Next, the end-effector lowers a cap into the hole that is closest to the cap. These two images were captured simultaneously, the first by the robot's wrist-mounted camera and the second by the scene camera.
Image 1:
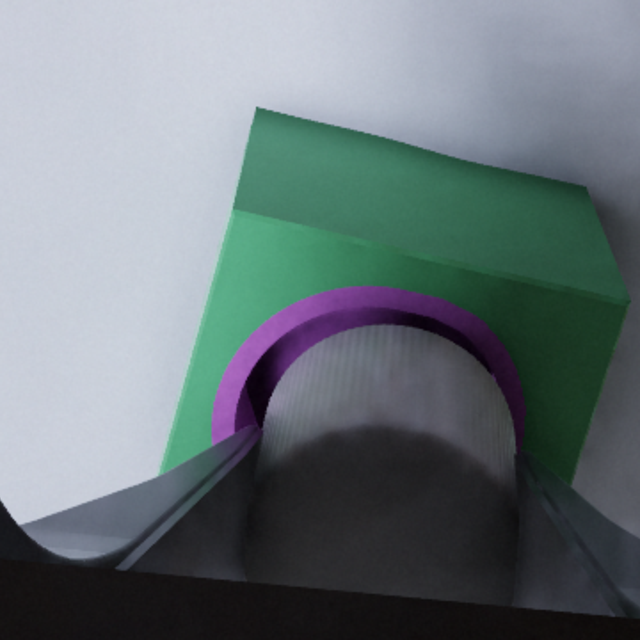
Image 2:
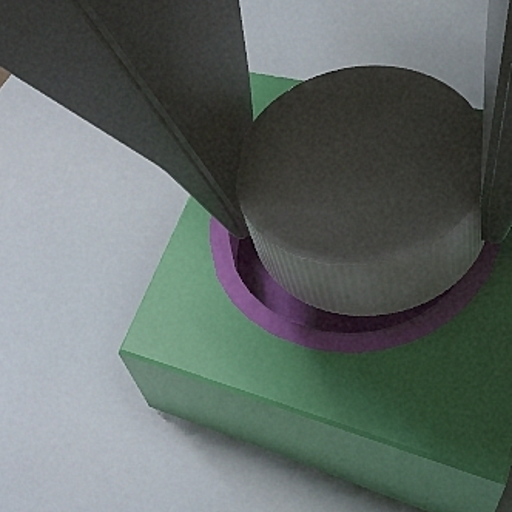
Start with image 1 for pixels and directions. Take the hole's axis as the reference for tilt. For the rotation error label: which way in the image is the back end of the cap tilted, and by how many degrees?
Left, 5°

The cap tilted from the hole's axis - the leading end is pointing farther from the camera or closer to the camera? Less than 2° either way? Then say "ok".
ok
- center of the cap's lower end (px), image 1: [394, 440]
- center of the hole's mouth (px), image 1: [369, 429]
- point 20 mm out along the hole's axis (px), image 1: [370, 561]
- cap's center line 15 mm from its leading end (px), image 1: [388, 537]
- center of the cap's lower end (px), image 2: [370, 221]
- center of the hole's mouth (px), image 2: [347, 224]
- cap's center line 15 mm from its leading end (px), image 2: [361, 171]
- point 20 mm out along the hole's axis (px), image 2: [344, 158]
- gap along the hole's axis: 1.7 mm
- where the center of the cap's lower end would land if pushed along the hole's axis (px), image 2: [370, 226]
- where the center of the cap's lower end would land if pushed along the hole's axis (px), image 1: [393, 430]

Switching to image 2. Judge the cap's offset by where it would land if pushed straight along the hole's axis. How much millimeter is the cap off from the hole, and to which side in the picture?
3.6 mm to the right

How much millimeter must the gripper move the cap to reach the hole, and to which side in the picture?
3.6 mm to the left
